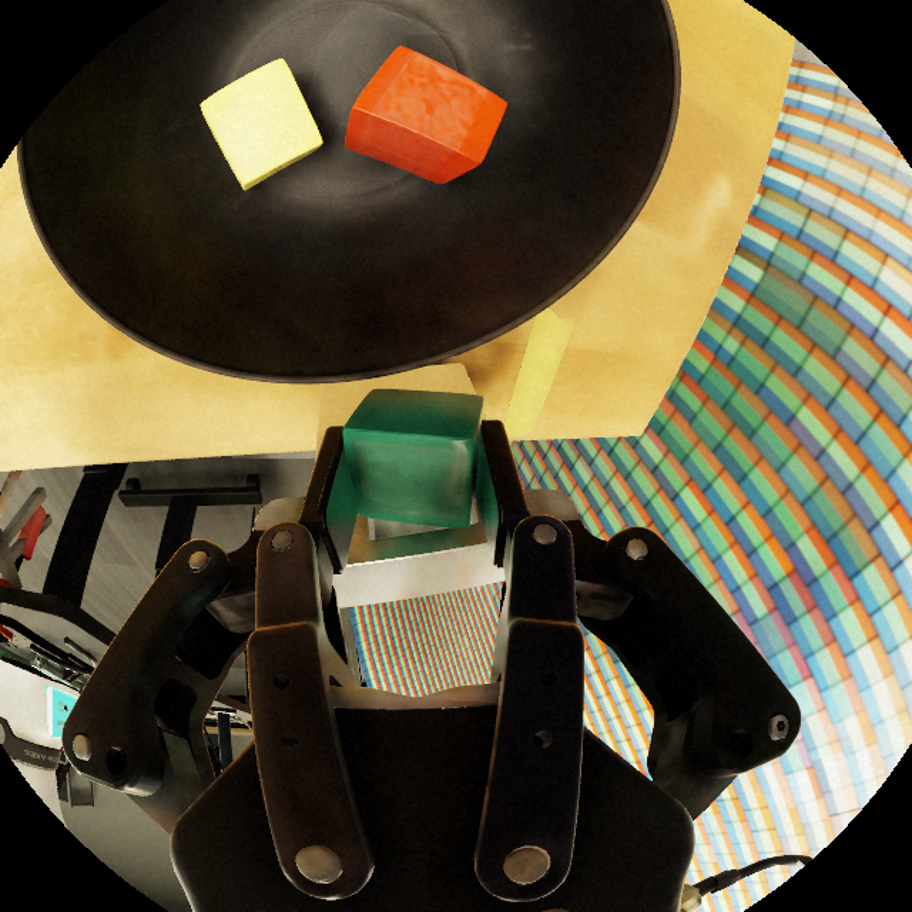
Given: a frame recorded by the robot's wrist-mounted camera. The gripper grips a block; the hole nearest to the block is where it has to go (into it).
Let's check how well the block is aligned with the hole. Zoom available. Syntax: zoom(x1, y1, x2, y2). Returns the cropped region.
zoom(250, 390, 490, 630)
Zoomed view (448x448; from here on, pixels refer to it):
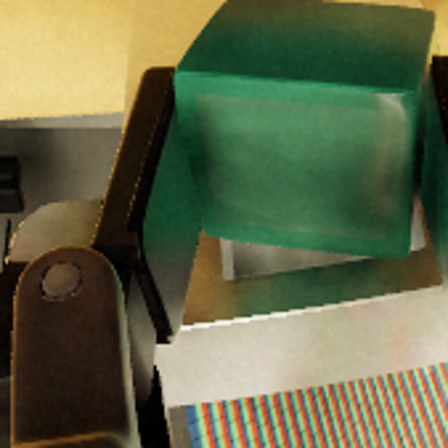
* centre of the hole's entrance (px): (319, 206)
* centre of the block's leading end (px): (319, 206)
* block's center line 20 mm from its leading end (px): (317, 111)
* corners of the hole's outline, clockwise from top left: (213, 167), (401, 141), (435, 247), (224, 280)
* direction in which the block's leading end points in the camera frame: [-0.04, 0.80, 0.60]
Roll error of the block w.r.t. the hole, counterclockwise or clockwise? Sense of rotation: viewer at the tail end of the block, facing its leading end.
clockwise
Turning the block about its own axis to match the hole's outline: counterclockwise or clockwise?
counterclockwise
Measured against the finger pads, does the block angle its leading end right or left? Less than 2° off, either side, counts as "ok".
ok
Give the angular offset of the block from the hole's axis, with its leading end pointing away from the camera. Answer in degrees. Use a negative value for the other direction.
-10
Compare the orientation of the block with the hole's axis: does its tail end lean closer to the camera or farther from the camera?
farther
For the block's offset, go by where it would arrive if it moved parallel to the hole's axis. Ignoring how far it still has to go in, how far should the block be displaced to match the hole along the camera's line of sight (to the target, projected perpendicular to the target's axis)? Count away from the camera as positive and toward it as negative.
+3.3 mm
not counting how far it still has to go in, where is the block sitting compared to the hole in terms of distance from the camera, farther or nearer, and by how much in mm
nearer, 3.3 mm
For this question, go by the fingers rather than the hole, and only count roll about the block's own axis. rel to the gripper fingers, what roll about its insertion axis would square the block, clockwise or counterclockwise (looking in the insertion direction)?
counterclockwise
